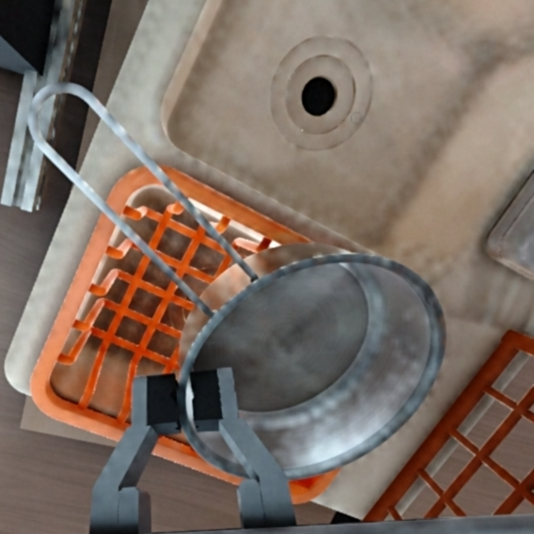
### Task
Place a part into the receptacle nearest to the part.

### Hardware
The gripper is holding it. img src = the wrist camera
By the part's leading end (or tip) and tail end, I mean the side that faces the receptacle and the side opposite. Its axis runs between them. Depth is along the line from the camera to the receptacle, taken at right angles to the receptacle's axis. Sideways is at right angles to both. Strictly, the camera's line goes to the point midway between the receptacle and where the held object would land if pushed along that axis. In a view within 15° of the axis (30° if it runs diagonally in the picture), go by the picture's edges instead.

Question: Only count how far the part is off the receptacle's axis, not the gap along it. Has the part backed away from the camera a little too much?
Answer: No
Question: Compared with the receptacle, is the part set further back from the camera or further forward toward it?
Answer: Further forward
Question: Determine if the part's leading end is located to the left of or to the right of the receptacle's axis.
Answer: right
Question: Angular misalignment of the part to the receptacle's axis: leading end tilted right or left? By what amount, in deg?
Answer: 0 deg
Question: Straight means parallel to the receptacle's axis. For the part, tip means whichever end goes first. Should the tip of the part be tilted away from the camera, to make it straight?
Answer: Yes
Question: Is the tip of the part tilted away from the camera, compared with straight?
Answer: No
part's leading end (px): (280, 340)
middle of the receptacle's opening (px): (236, 360)
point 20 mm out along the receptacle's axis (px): (247, 384)
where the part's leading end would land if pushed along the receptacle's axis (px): (274, 332)
